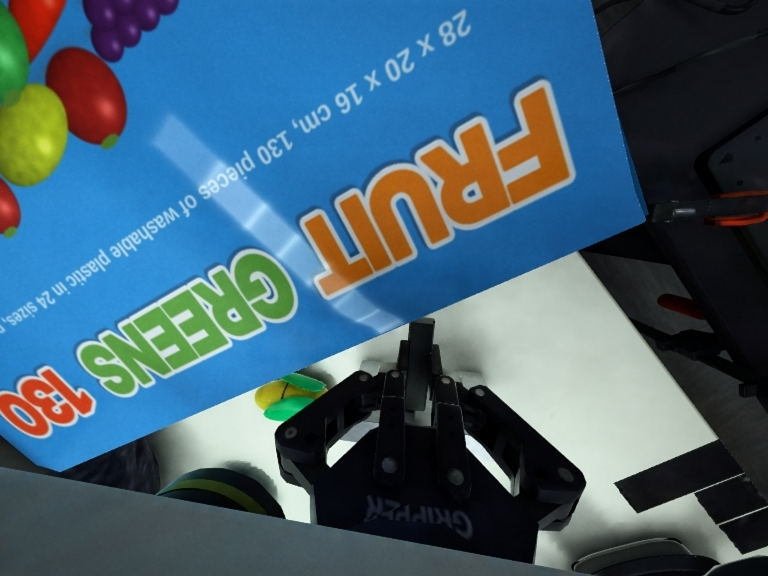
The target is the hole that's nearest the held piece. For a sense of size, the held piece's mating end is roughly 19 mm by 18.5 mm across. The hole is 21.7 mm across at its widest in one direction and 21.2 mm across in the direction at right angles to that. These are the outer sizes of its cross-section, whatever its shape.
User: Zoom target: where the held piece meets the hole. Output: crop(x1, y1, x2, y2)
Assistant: crop(330, 320, 500, 490)
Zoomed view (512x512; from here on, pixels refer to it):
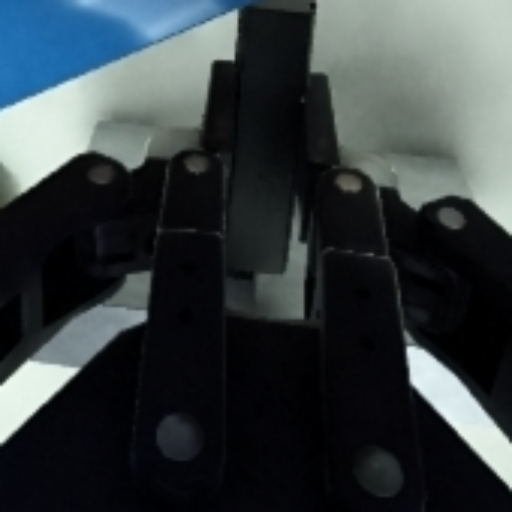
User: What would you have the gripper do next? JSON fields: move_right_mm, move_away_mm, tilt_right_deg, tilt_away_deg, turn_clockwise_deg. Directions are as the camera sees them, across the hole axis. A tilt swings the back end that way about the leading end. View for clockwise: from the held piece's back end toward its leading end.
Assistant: {"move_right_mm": -8.6, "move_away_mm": 2.8, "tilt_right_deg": 0, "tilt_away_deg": -3, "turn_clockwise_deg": -2}
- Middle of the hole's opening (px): [216, 271]
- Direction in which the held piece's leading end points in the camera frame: [-0.07, 0.98, 0.19]
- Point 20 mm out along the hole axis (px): [222, 205]
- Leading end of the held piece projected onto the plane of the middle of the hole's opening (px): [248, 283]
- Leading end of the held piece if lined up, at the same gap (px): [219, 238]
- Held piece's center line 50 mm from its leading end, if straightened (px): [269, 74]
